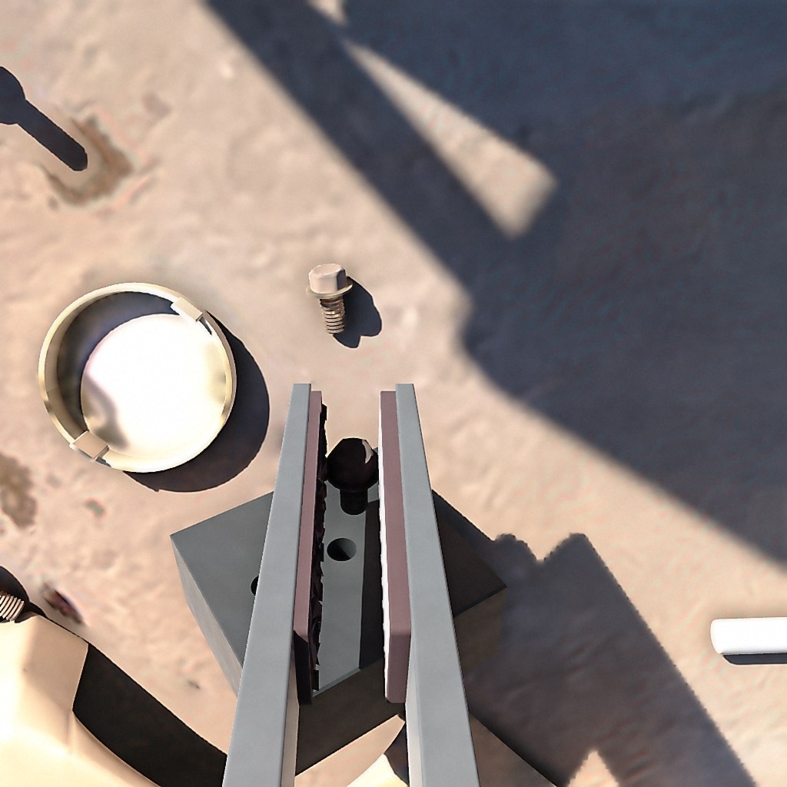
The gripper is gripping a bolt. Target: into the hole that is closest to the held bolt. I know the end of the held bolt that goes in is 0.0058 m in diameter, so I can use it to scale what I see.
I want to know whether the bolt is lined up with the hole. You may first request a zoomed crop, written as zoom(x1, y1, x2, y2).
zoom(250, 390, 430, 570)
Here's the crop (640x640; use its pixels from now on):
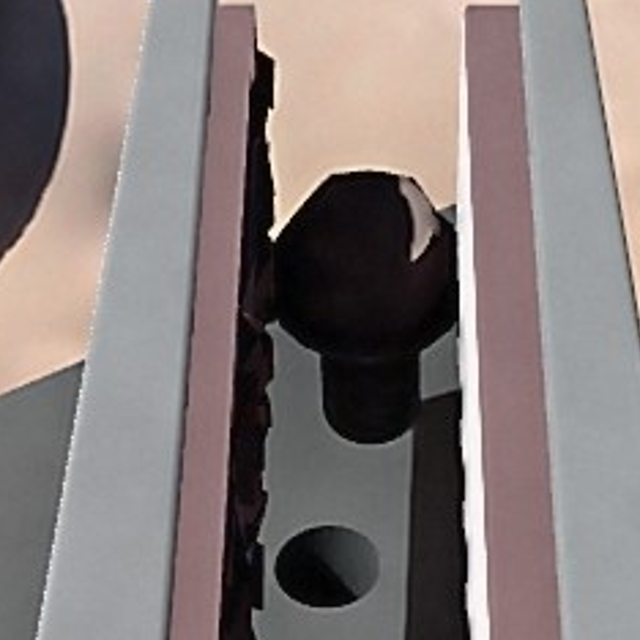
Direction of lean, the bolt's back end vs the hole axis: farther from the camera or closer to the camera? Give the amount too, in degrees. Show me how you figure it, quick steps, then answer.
Leading end at [371, 409]
10 mm back along its center line: [369, 311]
If it were straight, that would be at [368, 288]
The difference has a component of 20.8 px closer to the camera
At about 12.17 px/mm, that's 20.8 / 12.17 = 1.7 mm
Its back end leans asin(1.7 / 10) = 10° that way, so its leading end points farther from the camera
Answer: 10 degrees closer
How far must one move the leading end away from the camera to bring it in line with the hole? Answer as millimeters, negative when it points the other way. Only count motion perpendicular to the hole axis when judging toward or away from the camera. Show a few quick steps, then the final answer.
Leading end at [371, 409], hole at [328, 566]
Gap along the axis ≈ 10.2 mm
Pushed straight in, it lands at [374, 523]
Its miss has a component of 40.1 px farther from the camera
Scale that way ≈ 12.46 px/mm
Offset = 40.1 / 12.46 = 3.2 mm
Answer: -3.2
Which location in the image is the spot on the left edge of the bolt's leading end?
[322, 411]
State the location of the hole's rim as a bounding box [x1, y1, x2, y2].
[274, 525, 381, 608]
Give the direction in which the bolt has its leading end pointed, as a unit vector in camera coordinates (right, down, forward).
[-0.02, 0.67, 0.74]
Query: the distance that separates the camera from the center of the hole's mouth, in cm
17.0 cm
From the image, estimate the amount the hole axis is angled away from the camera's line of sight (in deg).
40
